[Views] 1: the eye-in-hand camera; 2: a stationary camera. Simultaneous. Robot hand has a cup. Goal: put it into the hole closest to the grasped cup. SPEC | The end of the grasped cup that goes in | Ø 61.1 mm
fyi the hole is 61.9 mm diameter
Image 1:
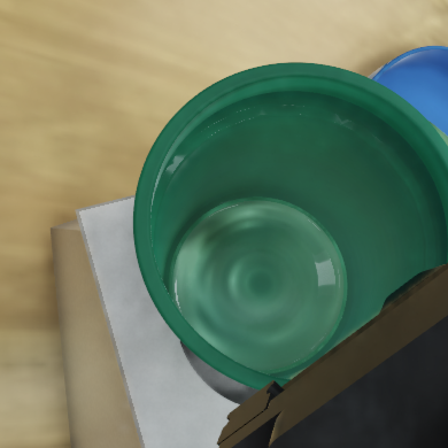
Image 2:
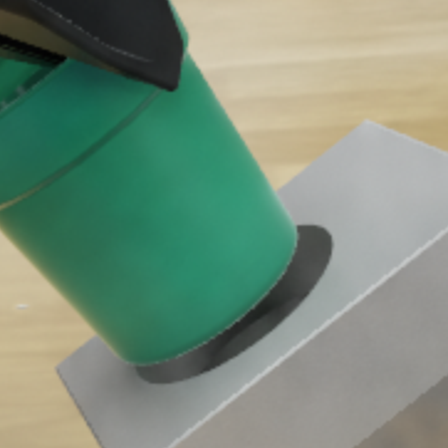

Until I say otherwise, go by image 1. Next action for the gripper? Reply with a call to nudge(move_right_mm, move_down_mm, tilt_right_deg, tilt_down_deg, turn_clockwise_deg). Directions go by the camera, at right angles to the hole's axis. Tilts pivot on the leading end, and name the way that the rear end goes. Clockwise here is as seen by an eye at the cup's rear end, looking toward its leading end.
nudge(5.5, 7.3, 1, 2, 0)
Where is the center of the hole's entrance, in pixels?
(276, 308)
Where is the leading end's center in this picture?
(260, 284)
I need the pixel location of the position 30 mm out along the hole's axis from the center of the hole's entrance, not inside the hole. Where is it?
(295, 295)
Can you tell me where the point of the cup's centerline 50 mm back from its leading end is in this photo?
(288, 249)
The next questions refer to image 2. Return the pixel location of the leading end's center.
(211, 298)
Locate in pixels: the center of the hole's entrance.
(231, 302)
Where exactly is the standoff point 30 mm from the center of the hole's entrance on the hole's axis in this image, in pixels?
(165, 215)
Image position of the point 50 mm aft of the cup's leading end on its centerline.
(100, 153)
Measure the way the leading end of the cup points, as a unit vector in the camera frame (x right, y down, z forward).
[0.61, 0.73, 0.31]
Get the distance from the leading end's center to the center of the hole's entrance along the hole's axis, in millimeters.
0.9 mm
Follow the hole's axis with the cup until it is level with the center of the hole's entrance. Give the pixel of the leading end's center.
(213, 300)
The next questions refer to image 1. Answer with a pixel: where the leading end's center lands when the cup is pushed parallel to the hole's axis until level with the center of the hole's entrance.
(259, 284)
